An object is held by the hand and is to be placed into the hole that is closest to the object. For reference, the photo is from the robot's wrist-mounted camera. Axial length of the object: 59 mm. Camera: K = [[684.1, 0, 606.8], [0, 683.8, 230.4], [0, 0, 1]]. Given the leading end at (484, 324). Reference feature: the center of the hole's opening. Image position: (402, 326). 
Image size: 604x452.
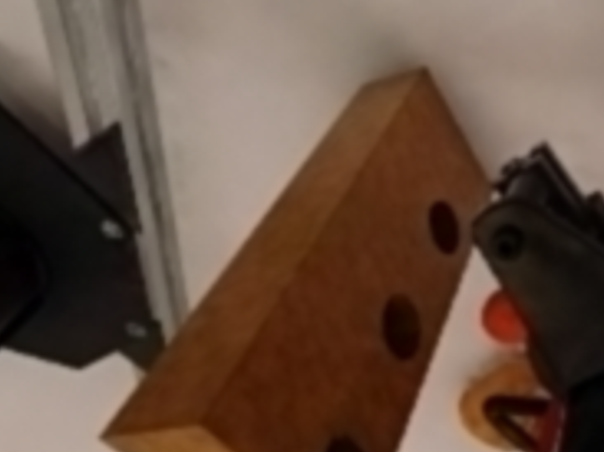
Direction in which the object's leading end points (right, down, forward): [-0.91, 0.33, 0.27]
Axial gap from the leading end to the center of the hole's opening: 24.7 mm
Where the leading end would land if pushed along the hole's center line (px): (409, 336)
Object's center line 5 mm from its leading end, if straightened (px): (500, 322)

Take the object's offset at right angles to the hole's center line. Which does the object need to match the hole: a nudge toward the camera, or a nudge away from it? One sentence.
It needs a nudge toward the camera.

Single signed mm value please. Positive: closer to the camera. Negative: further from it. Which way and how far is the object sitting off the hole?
-2.8

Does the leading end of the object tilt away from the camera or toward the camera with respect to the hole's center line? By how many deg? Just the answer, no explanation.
0.1° toward
